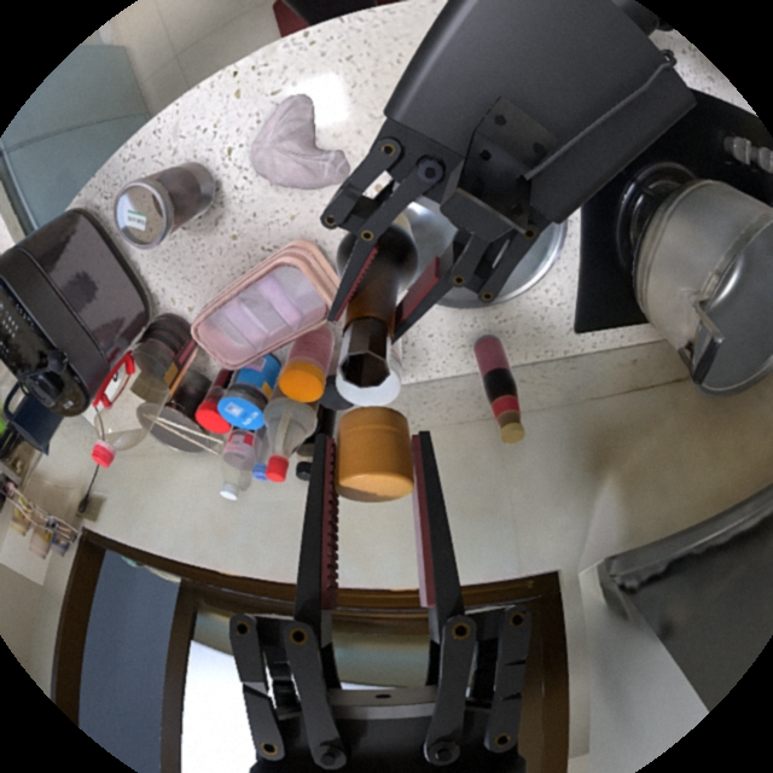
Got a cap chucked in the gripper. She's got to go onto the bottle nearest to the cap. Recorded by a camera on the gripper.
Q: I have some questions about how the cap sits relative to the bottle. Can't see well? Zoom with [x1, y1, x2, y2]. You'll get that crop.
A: [240, 290, 490, 540]
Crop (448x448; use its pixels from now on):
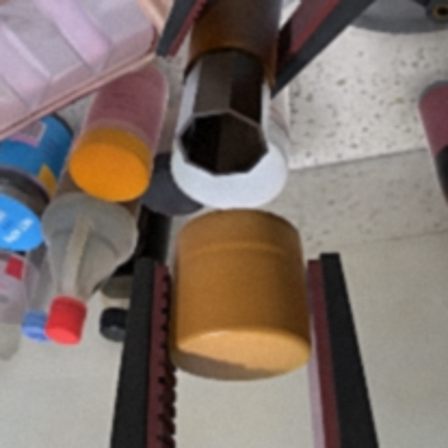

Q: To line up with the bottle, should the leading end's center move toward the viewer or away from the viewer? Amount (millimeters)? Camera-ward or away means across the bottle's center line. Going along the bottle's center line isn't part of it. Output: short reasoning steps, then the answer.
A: Leading end at (237,244), bottle at (221,144)
Gap along the axis ≈ 34.4 mm
Pushed straight on, it lands at (244,151)
Its miss has a component of 4.4 px away from the viewer
Scale that way ≈ 2.39 px/mm
Offset = 4.4 / 2.39 = 1.8 mm
Final answer: toward, 1.8 mm

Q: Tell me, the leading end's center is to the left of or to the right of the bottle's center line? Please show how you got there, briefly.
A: Leading end at (237,244), bottle at (221,144)
Gap along the axis ≈ 34.4 mm
Pushed straight on, it lands at (244,151)
Its miss has a component of 23.3 px to the right
Scale that way ≈ 3.34 px/mm
Offset = 23.3 / 3.34 = 7.0 mm
Final answer: right

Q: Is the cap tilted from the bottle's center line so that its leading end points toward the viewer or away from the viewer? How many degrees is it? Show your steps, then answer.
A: If it were straight, the cap would be seen about 54° from end-on
It's seen about 58° from end-on
Its tail end leans 58 - 54 = 4° away from the viewer, so its leading end points toward the viewer
Final answer: toward, 4 deg

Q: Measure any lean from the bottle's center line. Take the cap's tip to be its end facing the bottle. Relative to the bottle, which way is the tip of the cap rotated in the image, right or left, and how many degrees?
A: Left, 5 degrees

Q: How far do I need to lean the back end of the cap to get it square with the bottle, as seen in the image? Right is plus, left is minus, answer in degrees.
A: -5°

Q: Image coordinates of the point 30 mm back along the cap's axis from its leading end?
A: (240,352)

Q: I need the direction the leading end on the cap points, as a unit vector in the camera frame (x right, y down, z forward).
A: [-0.05, -0.77, 0.63]

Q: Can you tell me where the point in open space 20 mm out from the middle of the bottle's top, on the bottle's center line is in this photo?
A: (215,195)
